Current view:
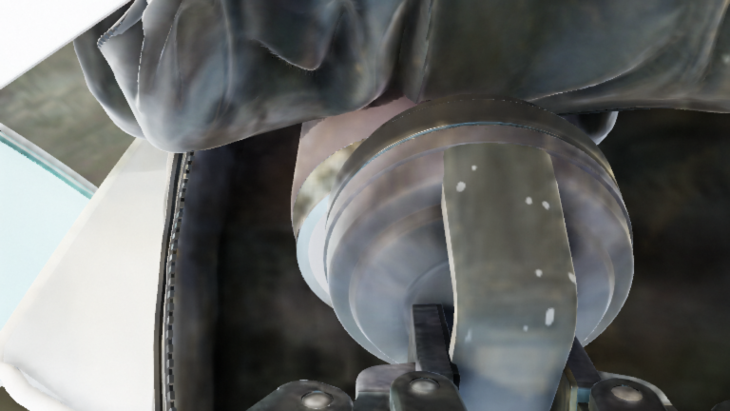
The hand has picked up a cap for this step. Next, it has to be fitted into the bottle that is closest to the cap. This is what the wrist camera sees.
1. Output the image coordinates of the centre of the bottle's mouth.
(418, 258)
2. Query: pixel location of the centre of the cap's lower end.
(467, 201)
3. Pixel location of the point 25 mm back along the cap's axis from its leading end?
(475, 265)
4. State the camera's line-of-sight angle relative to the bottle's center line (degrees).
48°
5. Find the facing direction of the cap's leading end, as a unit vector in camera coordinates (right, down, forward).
[0.02, -0.65, 0.76]
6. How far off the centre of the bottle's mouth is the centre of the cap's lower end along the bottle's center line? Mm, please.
7.7 mm
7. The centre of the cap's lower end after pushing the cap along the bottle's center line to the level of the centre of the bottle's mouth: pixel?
(465, 182)
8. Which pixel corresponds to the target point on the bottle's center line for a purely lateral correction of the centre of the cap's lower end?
(418, 277)
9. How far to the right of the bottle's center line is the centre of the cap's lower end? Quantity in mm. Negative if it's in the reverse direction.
15.3
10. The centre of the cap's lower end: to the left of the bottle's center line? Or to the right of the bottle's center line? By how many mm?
right, 15.3 mm
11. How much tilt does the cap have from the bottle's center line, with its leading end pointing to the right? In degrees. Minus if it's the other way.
-1
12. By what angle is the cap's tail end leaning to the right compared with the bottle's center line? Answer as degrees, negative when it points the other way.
1
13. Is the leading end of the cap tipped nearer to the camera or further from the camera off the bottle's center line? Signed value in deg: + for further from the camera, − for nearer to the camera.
3
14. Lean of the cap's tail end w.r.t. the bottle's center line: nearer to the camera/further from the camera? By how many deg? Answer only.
nearer, 3°
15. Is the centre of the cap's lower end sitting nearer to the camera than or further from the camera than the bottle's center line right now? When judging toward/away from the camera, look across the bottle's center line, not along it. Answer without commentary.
nearer
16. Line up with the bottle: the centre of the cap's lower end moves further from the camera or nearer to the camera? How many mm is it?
further, 31.5 mm
